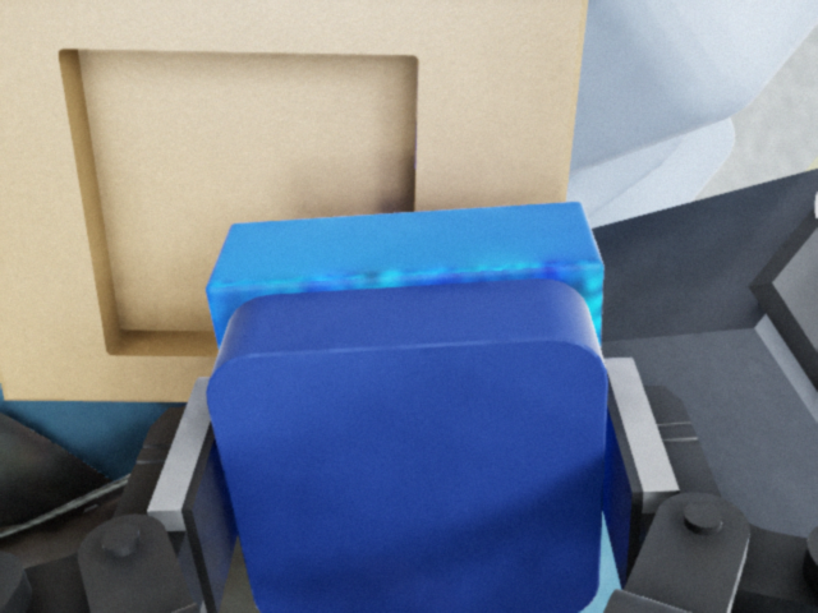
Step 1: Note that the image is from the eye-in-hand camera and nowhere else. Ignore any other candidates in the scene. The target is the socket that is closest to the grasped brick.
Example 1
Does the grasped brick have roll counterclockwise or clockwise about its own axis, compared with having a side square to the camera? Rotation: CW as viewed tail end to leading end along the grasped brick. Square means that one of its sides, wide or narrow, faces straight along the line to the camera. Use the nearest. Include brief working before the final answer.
Across its leading end, its midline runs from [257, 365] to [579, 347]
Square to the camera, that would run from [256, 354] to [578, 357]
So it's rolled about 5° counterclockwise
Answer: counterclockwise
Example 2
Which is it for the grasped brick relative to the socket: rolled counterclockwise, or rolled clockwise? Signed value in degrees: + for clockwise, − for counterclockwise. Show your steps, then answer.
Across its leading end, its midline runs from [257, 365] to [579, 347]
Matched to the socket, that would run from [255, 352] to [578, 360]
So it's rolled about 6° counterclockwise
Answer: -6
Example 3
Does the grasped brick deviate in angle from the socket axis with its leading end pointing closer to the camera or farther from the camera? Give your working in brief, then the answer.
If it were straight, the grasped brick would be seen about 32° from end-on
It's seen about 34° from end-on
Its tail end leans 34 - 32 = 2° farther from the camera, so its leading end points closer to the camera
Answer: closer
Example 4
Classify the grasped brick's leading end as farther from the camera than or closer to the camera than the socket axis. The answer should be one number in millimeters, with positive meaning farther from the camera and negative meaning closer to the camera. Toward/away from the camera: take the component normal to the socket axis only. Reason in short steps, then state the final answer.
Leading end at [417, 356], socket at [249, 217]
Gap along the axis ≈ 23.1 mm
Pushed straight in, it lands at [415, 299]
Its miss has a component of 57.7 px farther from the camera
Scale that way ≈ 4.2 px/mm
Offset = 57.7 / 4.2 = 13.7 mm
Answer: 13.7
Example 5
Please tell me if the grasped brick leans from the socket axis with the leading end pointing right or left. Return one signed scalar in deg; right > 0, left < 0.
1
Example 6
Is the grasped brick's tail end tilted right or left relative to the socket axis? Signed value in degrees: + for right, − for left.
-1
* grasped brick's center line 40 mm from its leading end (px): [415, 497]
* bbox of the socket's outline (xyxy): [56, 48, 418, 359]
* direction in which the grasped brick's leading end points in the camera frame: [0.01, -0.52, 0.86]
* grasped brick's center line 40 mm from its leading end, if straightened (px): [421, 490]
